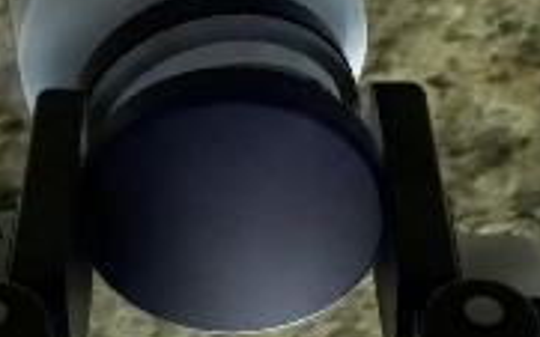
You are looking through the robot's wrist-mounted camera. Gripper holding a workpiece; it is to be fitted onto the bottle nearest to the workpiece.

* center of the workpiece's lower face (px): [232, 189]
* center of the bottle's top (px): [229, 163]
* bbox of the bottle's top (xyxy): [102, 61, 353, 256]
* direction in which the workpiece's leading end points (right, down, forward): [0.01, -0.50, 0.86]
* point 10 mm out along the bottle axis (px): [246, 218]
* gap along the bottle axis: 4.5 mm
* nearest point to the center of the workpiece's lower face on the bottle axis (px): [236, 187]
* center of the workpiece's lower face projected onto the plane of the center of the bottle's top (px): [224, 165]
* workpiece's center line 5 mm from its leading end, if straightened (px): [240, 217]
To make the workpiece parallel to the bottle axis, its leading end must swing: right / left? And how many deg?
left, 10.1°
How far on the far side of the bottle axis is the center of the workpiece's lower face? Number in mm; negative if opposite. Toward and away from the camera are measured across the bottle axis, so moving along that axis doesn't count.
0.0
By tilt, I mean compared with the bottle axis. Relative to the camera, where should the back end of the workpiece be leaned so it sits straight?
Away from the camera
